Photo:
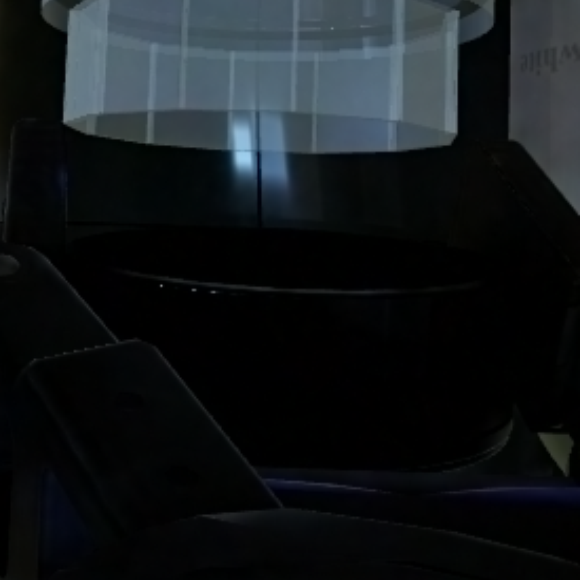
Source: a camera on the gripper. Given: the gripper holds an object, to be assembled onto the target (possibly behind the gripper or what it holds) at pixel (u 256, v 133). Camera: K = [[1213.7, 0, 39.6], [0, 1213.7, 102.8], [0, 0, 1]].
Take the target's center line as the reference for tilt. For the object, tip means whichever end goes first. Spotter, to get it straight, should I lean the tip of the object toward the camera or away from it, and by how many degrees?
Away from the camera, 9°

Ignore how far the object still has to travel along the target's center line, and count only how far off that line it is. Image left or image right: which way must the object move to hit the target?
Image left
